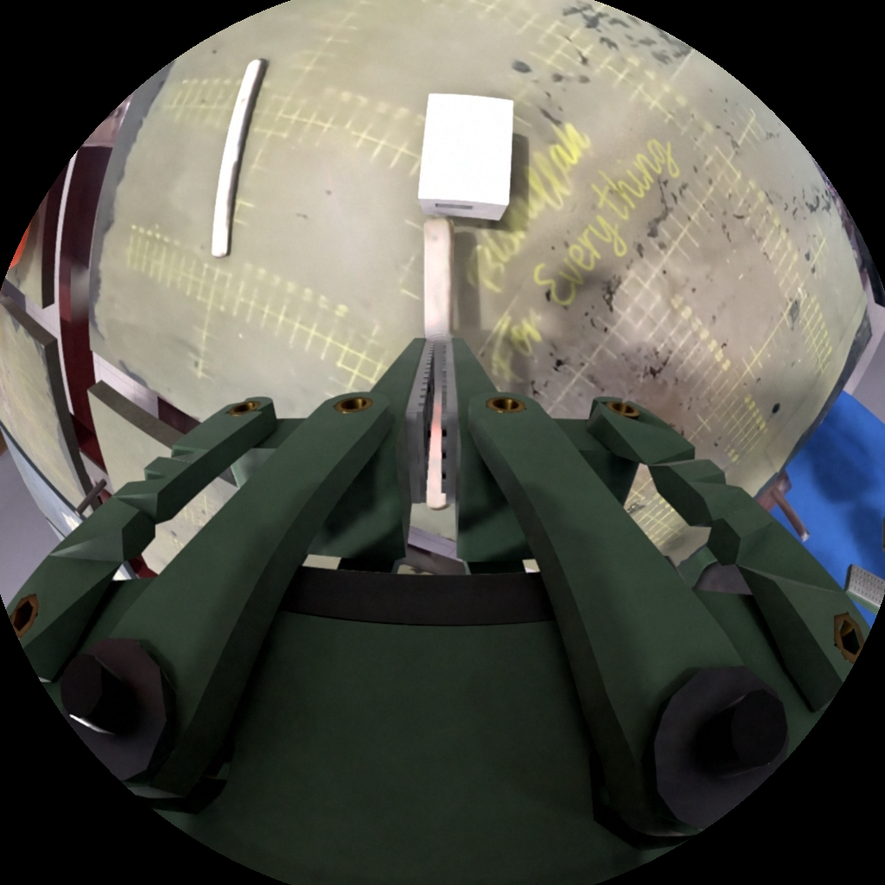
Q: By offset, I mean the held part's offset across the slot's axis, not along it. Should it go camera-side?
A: Yes.
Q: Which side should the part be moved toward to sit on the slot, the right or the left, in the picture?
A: right
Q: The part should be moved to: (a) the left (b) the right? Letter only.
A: b
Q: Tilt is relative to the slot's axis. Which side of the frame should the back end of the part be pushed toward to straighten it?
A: Left
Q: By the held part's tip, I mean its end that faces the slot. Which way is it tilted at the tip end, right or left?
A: left
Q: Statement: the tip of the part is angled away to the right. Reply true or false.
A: false
